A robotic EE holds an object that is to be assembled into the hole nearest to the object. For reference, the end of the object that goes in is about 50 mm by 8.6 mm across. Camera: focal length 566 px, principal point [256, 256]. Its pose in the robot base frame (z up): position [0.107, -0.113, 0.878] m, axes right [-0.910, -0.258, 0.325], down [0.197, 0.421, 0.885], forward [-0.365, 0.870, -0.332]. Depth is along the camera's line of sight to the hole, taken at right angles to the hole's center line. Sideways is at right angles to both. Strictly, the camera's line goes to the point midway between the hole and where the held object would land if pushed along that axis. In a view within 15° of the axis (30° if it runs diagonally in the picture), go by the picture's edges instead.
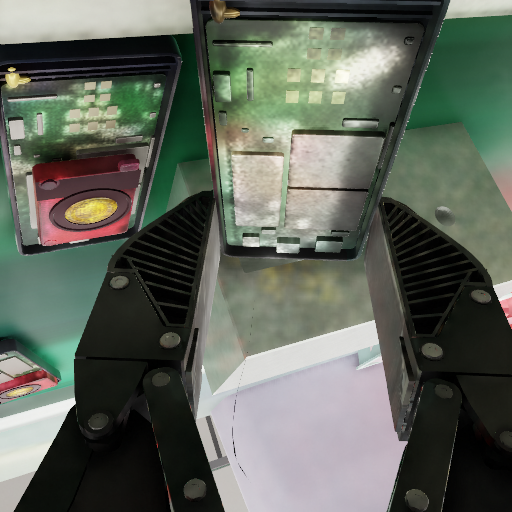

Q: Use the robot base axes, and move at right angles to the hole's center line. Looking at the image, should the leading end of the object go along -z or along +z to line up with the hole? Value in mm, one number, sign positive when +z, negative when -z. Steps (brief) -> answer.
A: Move right ≈ 2.9 mm, along [-0.60, 0.00, 0.80]
Move farther from the camera ≈ 10.0 mm, along [-0.80, 0.00, -0.60]
z: 2.9 × 0.8 + 10.0 × -0.6 = -3.7 mm
=> -3.7
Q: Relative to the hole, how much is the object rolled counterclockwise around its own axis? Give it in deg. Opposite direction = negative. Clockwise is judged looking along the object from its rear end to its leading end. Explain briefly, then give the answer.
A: Across its leading end, its midline runs from [225, 247] to [354, 251]
Matched to the hole, that would run from [228, 270] to [349, 230]
So it's rolled about 22° clockwise
=> -22
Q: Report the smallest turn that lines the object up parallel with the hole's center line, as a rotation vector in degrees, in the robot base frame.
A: [-7, 0, -14]
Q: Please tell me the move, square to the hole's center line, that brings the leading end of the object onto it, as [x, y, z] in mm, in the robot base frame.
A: [-9.8, 0.0, -3.6]
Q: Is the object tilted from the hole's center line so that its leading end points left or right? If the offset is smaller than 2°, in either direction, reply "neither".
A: Right
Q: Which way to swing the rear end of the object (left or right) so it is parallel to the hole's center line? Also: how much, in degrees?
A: 14° right
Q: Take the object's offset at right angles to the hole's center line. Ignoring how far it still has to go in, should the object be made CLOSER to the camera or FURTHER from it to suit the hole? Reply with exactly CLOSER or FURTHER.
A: FURTHER
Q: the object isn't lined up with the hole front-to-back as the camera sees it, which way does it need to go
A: back, away from the camera
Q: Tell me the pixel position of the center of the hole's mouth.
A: [300, 248]
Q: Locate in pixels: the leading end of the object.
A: [289, 249]
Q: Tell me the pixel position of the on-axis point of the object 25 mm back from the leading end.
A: [293, 213]
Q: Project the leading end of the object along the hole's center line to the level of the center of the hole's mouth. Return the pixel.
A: [281, 261]
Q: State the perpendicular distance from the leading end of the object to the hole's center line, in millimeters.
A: 10.4
